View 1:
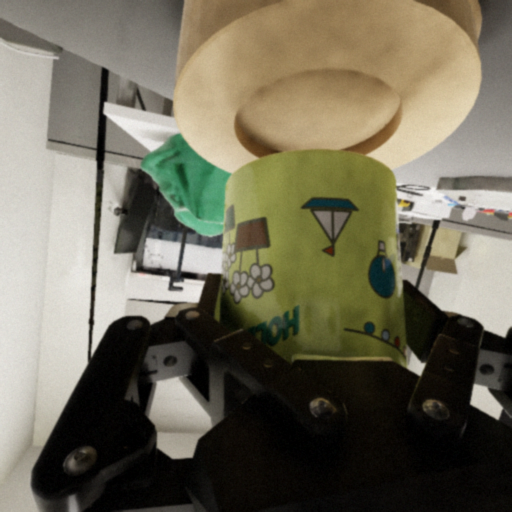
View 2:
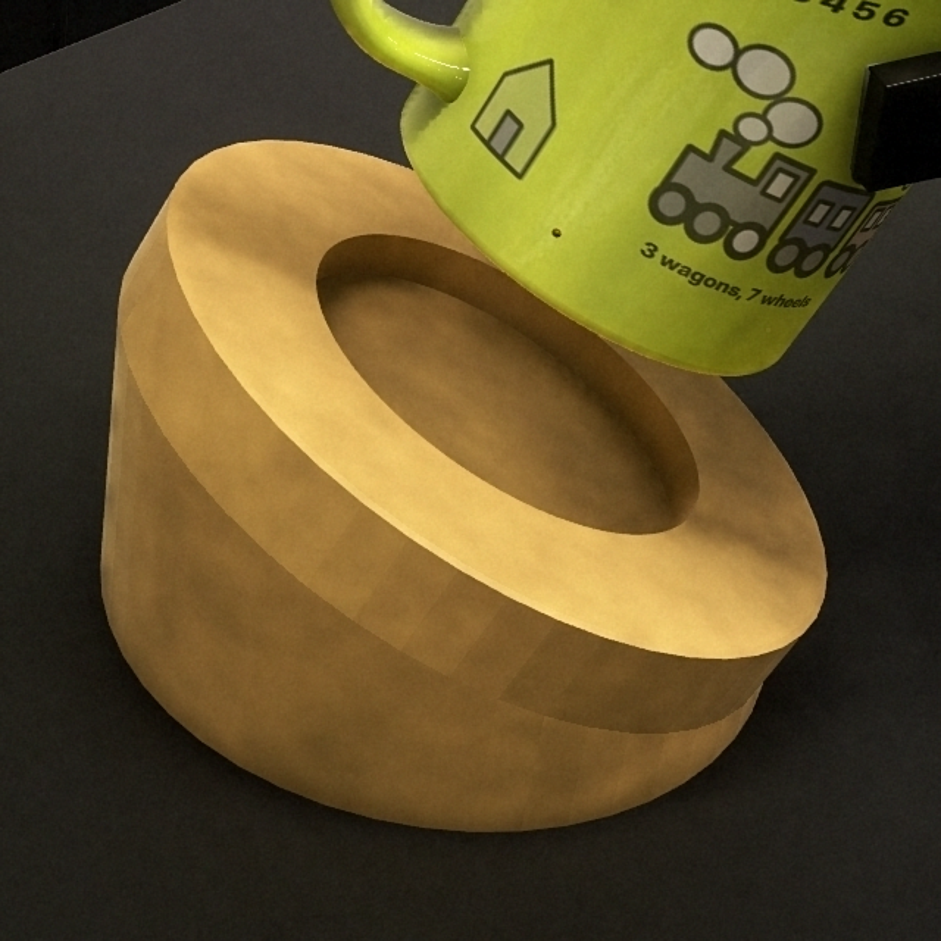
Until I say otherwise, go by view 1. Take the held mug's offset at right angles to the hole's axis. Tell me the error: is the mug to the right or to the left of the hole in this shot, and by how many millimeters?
To the left, 4.1 millimeters
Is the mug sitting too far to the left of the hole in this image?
Yes
